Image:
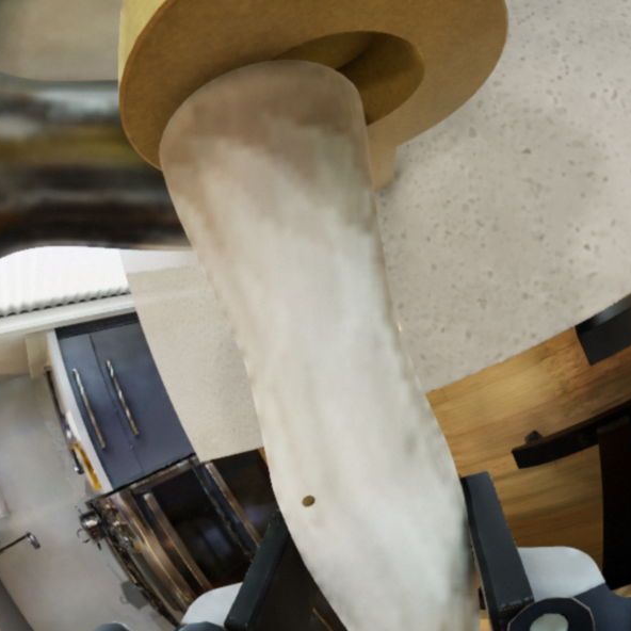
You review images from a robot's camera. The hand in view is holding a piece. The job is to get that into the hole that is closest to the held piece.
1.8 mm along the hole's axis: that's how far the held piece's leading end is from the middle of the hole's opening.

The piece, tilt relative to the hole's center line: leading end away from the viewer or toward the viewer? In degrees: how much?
toward, 1.9°

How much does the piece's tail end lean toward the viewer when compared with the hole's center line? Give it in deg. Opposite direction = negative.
-1.9

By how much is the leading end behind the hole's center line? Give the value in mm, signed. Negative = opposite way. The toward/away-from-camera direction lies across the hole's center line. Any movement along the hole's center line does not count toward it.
-6.3

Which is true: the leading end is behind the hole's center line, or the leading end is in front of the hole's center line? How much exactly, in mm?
in front, 6.3 mm

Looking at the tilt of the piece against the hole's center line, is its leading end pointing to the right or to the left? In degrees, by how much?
left, 0.5°
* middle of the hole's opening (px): [328, 99]
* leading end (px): [252, 114]
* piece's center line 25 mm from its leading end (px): [281, 211]
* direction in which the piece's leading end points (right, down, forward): [-0.30, -0.95, 0.00]
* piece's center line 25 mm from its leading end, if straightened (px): [279, 210]
